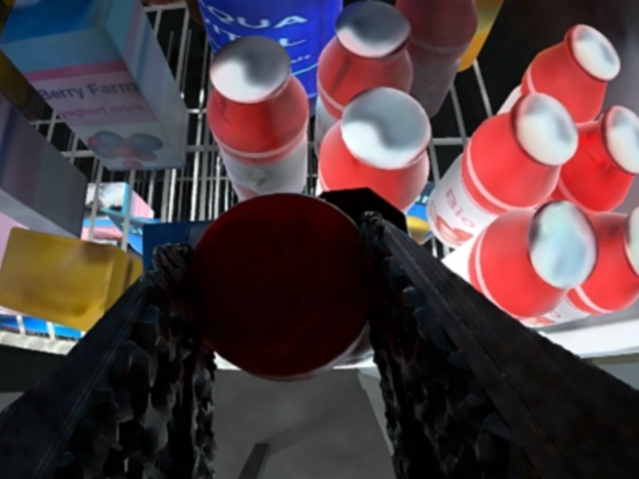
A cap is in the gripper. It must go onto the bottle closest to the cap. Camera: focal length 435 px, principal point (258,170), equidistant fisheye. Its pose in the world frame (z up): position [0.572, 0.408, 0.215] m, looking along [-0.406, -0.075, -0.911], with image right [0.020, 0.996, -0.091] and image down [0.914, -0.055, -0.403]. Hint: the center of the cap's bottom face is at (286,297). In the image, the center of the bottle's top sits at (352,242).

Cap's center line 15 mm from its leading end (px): (280,280)
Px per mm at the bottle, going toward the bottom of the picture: 4.9
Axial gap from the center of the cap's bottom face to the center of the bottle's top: 4 mm
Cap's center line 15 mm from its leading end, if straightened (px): (283,285)
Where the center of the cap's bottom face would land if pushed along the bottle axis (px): (287,299)
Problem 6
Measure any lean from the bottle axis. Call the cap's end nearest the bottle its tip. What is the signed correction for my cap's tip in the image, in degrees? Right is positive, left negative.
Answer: -2°
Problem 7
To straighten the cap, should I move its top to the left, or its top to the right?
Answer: Top to the right
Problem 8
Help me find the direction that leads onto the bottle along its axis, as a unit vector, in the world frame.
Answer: [0.00, 0.00, -1.00]
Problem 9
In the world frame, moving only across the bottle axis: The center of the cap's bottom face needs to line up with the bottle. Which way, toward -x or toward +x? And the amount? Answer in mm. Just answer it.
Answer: -x, 11 mm
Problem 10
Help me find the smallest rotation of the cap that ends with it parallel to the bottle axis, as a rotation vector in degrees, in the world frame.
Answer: [-2, 3, 0]
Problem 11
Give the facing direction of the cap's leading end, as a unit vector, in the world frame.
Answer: [0.05, 0.04, -1.00]
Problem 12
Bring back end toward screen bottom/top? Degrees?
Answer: Toward screen bottom, 3°
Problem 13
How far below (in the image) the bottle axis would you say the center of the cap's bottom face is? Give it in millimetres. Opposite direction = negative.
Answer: 11
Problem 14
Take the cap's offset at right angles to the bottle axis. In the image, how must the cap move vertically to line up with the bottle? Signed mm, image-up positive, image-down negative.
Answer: +11 mm
